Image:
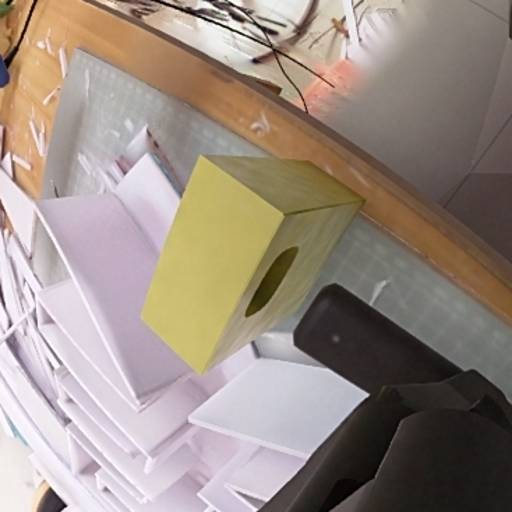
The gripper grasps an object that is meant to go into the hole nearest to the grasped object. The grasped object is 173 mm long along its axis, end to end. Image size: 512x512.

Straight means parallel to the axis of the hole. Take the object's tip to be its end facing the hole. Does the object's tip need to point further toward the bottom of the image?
No

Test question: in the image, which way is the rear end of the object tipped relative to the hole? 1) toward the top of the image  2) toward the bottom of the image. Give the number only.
1

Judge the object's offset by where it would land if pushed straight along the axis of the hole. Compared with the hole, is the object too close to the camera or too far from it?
Too far

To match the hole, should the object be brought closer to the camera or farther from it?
Closer

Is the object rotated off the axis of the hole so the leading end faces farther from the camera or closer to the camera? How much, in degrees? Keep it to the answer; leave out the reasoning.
Closer, 8°

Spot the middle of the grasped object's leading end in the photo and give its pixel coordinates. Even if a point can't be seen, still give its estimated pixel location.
(307, 309)

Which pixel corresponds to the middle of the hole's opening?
(271, 282)

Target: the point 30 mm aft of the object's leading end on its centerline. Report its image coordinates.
(386, 362)

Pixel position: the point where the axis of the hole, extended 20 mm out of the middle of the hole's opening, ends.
(322, 322)

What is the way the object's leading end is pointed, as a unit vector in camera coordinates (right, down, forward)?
[-0.83, -0.56, 0.00]

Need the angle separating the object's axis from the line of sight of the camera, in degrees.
88°

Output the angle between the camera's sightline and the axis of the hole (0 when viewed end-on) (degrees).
74°

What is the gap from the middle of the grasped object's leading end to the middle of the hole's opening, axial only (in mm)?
13.2 mm

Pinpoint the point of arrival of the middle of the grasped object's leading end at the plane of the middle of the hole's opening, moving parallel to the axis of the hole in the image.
(275, 284)
